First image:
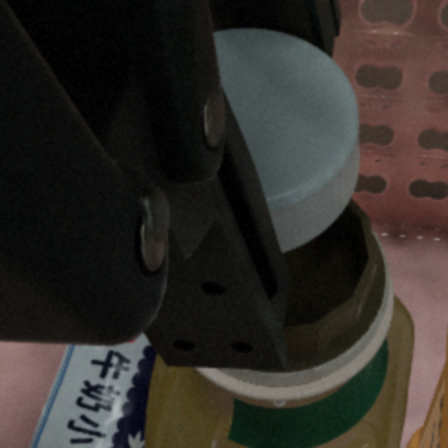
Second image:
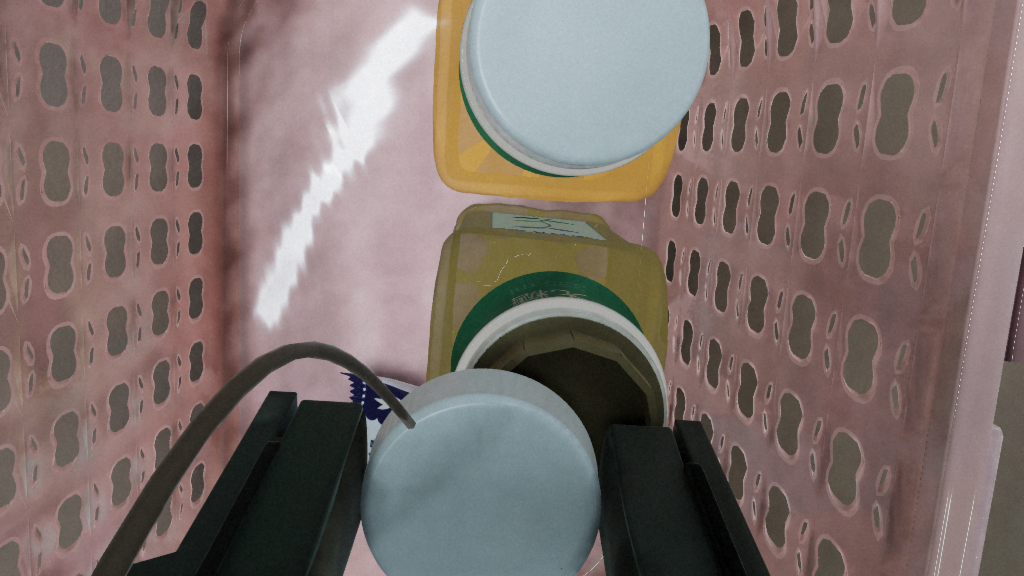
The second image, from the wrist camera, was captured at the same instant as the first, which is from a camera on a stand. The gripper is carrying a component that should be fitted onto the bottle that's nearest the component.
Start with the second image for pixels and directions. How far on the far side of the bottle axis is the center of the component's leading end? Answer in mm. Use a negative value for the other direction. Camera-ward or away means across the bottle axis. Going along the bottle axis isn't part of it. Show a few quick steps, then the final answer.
The second image: leading end at [482, 477], bottle at [566, 433]
The first image: leading end at [245, 164], bottle at [277, 248]
Let g be the gap along the axis, d the offset away from the second image's camera, and s the offset to the right in the second image
s ≈ -15.1 mm
In the second image it looks 3.7 mm out along the axis: 0.36 g + 0.92 d + 0.14 s = 3.7
In the first image it looks 14.5 mm out along the axis: 0.53 g - 0.85 s = 14.5
Solving: g = 3.1 mm, d = 5.1 mm
Answer: 5.1

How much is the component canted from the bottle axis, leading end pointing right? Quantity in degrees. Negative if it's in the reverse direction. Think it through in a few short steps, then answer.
Leading end at [482, 477]
10 mm back along its center line: [481, 504]
If it were straight, that would be at [482, 503]
The difference has a component of 1.1 px left
At about 6.32 px/mm, that's 1.1 / 6.32 = 0.2 mm
Its rear end leans asin(0.2 / 10) = 1° that way, so its leading end points right
Answer: 1
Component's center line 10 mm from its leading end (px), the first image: [241, 124]
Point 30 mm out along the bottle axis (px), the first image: [273, 130]
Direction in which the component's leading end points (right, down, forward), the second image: [-0.01, -0.19, 0.98]
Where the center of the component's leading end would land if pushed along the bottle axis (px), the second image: [483, 469]
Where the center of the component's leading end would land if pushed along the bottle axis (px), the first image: [246, 175]
